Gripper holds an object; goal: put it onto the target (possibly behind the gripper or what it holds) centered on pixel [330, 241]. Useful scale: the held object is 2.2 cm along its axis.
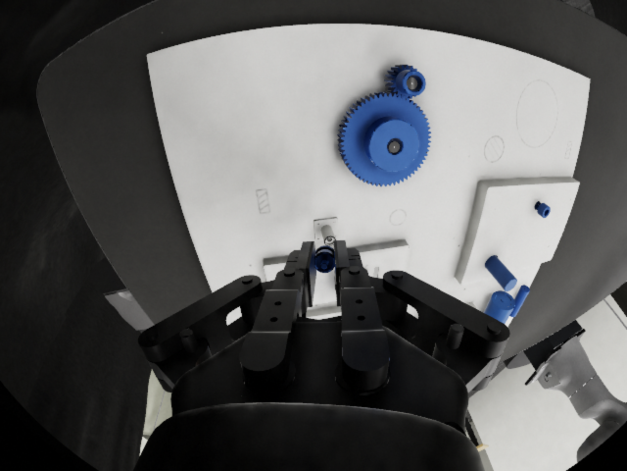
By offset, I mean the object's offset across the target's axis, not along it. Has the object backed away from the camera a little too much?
No
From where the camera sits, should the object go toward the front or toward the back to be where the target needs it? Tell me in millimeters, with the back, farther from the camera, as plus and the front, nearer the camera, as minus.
+5.6 mm
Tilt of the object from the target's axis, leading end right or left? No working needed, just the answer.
right
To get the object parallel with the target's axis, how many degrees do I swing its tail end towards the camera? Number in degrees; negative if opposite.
-25
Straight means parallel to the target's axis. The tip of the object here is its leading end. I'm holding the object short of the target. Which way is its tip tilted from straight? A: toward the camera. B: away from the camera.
B
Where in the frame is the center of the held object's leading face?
(325, 256)
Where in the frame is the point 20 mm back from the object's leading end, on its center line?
(324, 265)
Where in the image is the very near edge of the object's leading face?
(322, 245)
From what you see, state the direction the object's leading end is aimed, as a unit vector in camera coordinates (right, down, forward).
[0.07, -0.18, 0.98]
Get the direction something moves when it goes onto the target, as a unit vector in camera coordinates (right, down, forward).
[-0.13, -0.54, 0.83]
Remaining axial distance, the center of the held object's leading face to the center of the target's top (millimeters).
21.1 mm
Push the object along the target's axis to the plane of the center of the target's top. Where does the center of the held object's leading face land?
(320, 237)
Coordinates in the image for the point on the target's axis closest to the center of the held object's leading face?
(336, 260)
